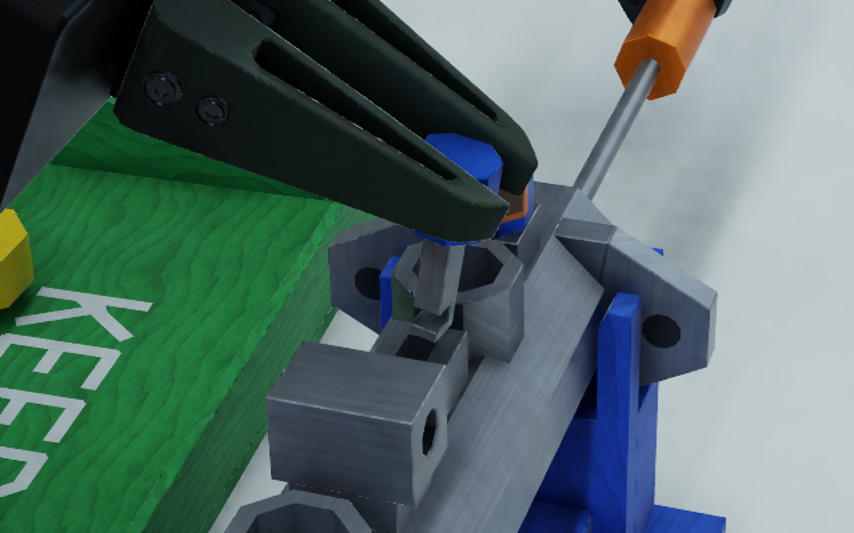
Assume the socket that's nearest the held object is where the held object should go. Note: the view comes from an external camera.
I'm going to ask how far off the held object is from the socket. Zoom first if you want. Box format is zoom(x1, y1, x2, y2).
zoom(330, 230, 530, 430)
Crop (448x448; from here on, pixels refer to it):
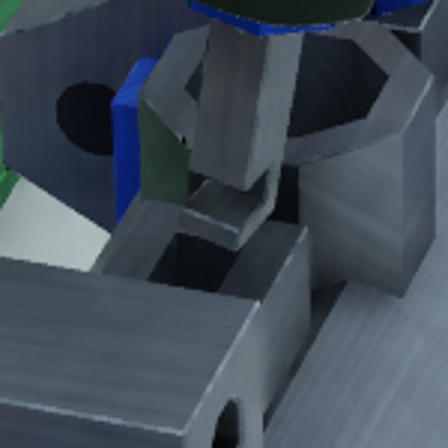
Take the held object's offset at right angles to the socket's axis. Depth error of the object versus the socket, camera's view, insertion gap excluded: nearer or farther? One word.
nearer
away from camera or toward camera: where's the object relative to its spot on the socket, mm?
toward camera, 2 mm
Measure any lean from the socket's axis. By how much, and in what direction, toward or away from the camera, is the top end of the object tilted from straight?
4.0° toward the camera
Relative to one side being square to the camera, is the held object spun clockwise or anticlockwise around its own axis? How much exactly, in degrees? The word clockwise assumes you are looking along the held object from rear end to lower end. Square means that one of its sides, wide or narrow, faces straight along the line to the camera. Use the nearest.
clockwise, 20.7 deg
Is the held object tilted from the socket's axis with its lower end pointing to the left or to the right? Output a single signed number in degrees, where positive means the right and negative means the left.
-8.5
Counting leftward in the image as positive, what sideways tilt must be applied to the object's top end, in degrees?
8.5°
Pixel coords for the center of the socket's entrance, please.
(194, 264)
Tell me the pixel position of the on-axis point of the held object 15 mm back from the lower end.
(247, 86)
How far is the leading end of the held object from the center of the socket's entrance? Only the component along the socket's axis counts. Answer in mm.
6 mm
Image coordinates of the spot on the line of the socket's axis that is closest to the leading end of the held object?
(193, 211)
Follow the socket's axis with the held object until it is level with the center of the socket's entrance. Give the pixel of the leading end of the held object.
(227, 272)
